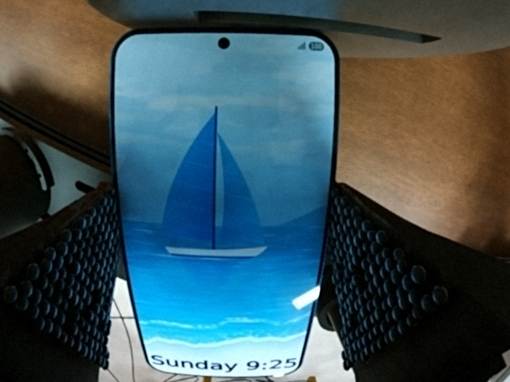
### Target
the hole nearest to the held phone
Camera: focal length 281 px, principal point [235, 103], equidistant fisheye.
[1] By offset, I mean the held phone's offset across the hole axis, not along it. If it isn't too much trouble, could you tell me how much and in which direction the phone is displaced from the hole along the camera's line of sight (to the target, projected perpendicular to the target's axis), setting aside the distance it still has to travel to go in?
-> 5.5 mm away from the camera
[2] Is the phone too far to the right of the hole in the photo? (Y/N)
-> N
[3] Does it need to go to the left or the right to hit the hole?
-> right
